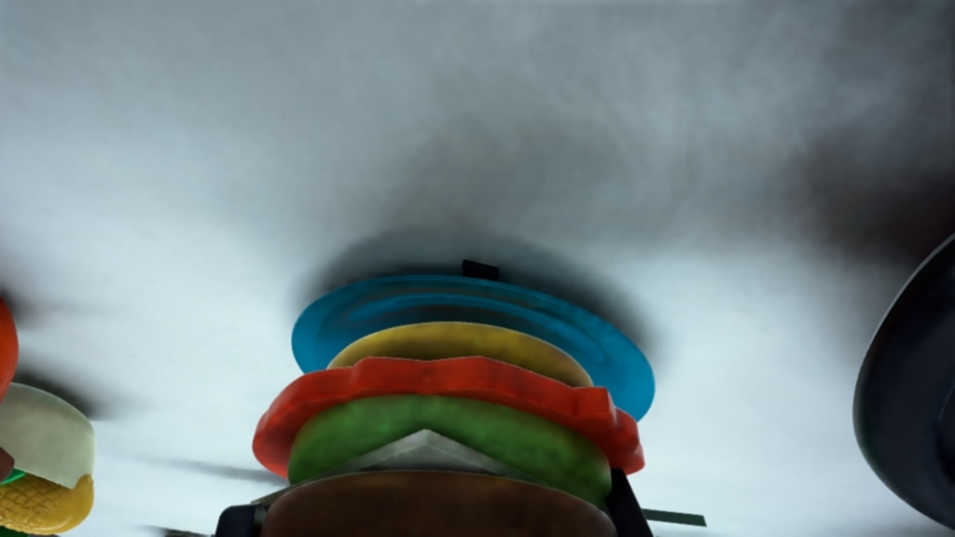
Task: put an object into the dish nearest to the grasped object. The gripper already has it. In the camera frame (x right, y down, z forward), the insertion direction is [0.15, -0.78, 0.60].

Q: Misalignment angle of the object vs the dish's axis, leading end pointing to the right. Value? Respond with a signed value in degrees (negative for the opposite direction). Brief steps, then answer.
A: Leading end at (458, 385)
30 mm back along its center line: (450, 525)
If it were straight, that would be at (433, 523)
The difference has a component of 17.1 px to the right
At about 5.05 px/mm, that's 17.1 / 5.05 = 3.4 mm
Its back end leans asin(3.4 / 30) = 7° that way, so its leading end points to the left
=> -7

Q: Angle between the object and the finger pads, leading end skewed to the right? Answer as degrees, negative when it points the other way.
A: 10

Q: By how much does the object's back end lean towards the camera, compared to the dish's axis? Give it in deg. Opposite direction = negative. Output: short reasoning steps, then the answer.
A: If it were straight, the object would be seen about 65° from end-on
It's seen about 64° from end-on
Its back end leans 65 - 64 = 1° nearer to the camera, so its leading end points further from the camera
=> 1

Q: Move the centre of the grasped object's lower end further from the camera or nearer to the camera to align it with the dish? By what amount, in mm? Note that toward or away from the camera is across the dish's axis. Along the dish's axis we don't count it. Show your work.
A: Leading end at (458, 385), dish at (468, 386)
Gap along the axis ≈ 11.0 mm
Pushed straight in, it lands at (466, 344)
Its miss has a component of 40.8 px nearer to the camera
Scale that way ≈ 1.76 px/mm
Offset = 40.8 / 1.76 = 23.2 mm
=> further, 23.2 mm
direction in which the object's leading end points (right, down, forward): [0.03, -0.79, 0.61]
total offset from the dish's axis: 23.2 mm
